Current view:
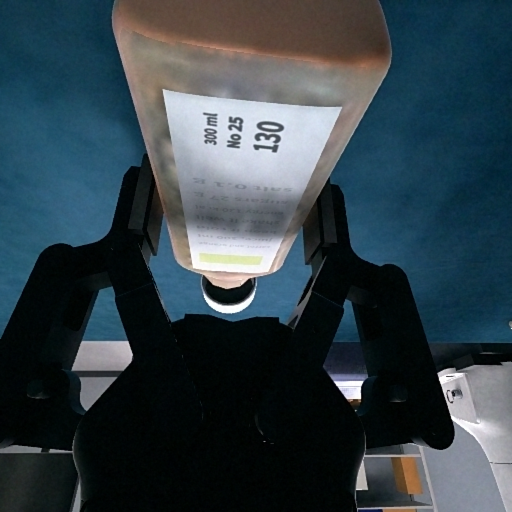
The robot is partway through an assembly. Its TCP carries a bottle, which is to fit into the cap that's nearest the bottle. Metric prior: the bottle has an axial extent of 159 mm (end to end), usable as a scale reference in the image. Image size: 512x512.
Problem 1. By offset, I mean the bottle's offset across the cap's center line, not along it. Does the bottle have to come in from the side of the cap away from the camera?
Yes
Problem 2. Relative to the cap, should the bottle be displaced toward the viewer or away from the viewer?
Toward the viewer
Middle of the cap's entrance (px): [228, 280]
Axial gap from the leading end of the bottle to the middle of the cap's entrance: 21 mm
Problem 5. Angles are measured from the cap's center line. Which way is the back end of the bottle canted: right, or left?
It's canted right.
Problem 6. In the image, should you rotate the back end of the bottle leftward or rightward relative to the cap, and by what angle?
Leftward, 4°
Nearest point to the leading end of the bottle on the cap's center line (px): [227, 266]
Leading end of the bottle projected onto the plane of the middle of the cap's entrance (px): [228, 278]
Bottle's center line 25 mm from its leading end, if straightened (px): [226, 243]
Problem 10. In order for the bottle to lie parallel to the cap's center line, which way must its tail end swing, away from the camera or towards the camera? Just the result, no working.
Away
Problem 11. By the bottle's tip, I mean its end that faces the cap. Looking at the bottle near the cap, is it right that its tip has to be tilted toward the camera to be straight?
Yes
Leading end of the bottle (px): [227, 263]
